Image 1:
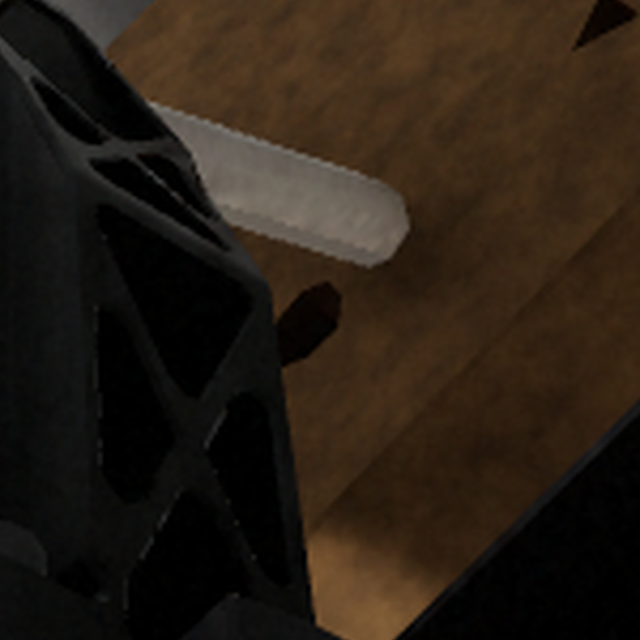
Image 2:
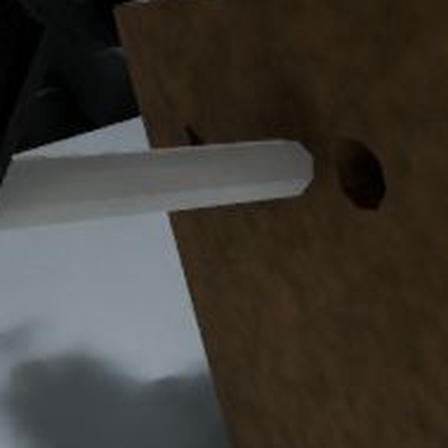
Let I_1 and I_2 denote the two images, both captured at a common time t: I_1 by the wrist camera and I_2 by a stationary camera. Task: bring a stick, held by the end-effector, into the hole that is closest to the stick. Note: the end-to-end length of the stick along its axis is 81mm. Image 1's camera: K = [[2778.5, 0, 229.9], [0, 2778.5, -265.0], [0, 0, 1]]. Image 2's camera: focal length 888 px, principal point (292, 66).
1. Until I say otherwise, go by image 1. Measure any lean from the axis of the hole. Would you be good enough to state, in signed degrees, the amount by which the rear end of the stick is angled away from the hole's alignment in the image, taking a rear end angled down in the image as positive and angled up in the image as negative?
+18°
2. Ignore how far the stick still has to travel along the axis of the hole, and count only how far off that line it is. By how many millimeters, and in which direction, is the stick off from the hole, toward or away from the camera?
1 mm toward the camera
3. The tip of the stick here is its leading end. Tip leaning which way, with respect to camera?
Away from the camera.
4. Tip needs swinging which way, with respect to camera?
Toward the camera.
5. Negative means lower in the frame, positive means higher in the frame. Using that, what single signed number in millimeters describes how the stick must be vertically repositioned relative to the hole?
-10 mm
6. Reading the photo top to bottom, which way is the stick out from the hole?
Toward the top
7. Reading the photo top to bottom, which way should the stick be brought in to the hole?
Toward the bottom
